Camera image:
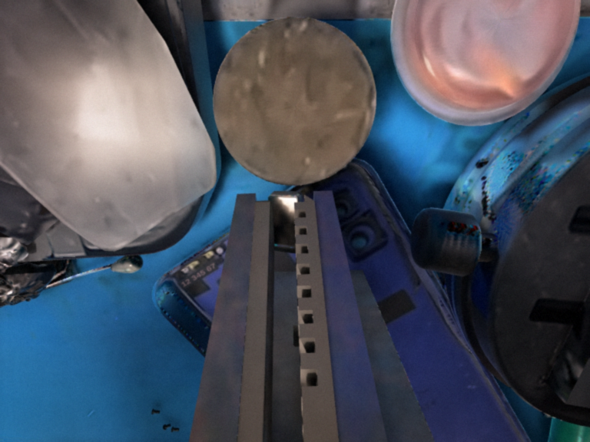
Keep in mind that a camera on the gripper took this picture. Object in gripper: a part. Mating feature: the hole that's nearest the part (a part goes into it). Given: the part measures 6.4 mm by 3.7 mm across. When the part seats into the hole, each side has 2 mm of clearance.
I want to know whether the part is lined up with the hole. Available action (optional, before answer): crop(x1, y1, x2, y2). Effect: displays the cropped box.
crop(180, 160, 440, 420)
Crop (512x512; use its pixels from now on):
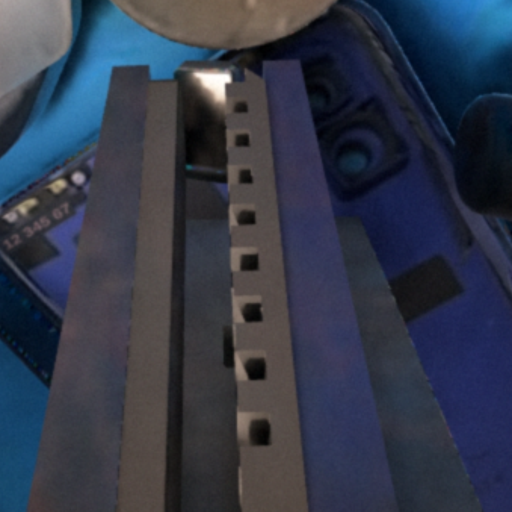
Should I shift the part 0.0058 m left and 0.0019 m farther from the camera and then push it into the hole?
No. That move goes the wrong way. Roll the part 13° counterclockwise, as seen from its back end. Shift the part 0.0058 m right and 0.0019 m farther from the camera. Then slide it straight in.
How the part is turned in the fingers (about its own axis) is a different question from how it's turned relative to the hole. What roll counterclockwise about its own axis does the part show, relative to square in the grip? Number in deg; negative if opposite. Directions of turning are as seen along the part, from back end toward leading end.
-13
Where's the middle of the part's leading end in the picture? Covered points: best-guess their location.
x=211, y=176
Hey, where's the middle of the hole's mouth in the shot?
x=264, y=344
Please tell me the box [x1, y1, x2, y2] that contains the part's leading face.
[178, 167, 242, 186]
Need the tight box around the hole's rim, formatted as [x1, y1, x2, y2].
[222, 323, 309, 367]
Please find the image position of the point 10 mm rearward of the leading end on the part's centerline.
x=208, y=89
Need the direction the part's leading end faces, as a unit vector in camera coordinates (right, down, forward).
[0.02, 0.94, 0.34]
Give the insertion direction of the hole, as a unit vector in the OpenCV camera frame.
[0.02, 0.94, 0.35]
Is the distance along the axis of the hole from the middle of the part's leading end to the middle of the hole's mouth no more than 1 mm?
No
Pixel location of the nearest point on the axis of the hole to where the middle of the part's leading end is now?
x=263, y=168
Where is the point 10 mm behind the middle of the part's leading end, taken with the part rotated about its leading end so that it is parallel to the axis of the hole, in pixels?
x=208, y=89
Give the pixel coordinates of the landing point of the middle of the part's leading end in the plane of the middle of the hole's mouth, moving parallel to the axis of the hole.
x=217, y=356
